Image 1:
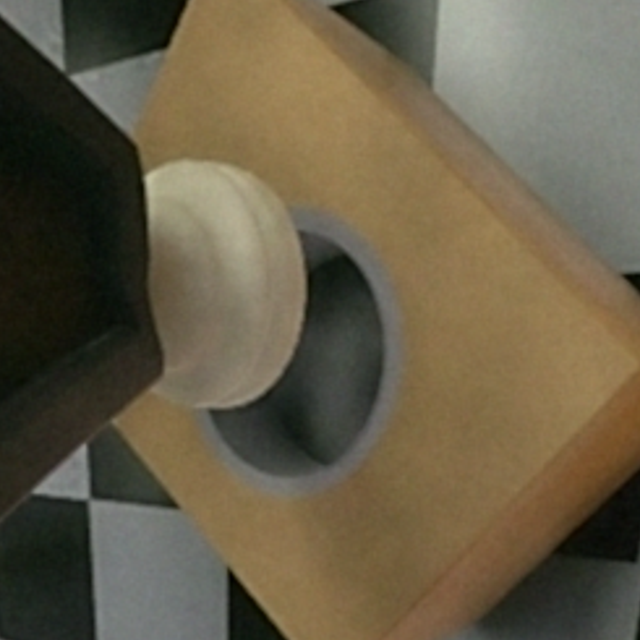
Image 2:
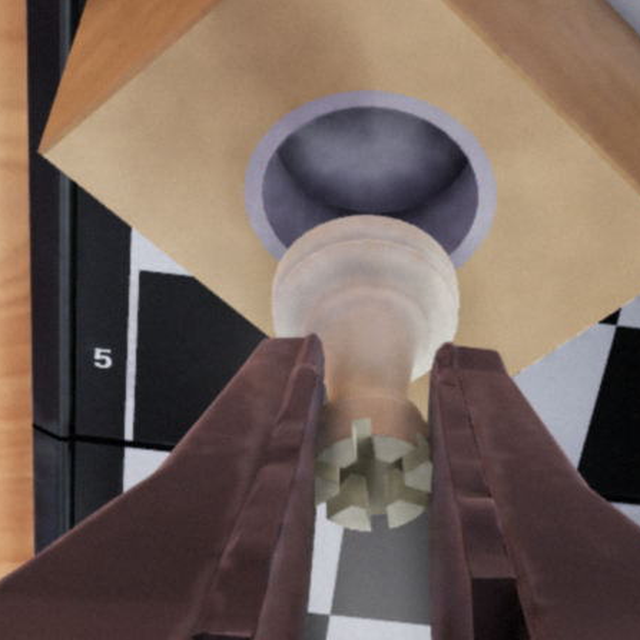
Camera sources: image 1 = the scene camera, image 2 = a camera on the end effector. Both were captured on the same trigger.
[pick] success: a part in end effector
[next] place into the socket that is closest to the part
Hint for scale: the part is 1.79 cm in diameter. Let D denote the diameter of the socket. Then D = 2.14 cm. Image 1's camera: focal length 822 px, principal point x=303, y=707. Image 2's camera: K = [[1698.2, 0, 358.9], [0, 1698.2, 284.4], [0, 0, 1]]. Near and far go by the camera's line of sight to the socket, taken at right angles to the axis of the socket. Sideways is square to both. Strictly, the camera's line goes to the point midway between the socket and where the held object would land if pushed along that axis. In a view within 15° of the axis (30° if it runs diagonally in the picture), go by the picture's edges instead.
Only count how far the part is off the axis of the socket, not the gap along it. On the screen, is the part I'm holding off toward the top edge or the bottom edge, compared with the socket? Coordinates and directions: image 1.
top
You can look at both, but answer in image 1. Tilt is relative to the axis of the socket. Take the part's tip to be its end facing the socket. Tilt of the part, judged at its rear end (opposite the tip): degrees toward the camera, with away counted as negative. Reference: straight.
-2°
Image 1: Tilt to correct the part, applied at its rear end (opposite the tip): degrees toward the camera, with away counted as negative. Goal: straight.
2°
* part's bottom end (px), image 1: x=222, y=293
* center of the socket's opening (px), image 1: x=284, y=359
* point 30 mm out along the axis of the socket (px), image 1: x=19, y=333
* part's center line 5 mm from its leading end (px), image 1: x=180, y=289
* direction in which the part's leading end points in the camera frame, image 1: [0.60, -0.31, 0.74]
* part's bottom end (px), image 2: x=365, y=289
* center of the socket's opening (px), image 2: x=370, y=197
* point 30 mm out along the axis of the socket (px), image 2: x=358, y=405
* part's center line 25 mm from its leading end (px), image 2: x=370, y=465
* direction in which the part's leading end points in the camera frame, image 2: [-0.02, -0.60, 0.80]
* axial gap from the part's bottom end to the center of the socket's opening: 9 mm
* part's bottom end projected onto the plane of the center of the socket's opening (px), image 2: x=368, y=235
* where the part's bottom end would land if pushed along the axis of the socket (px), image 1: x=282, y=304
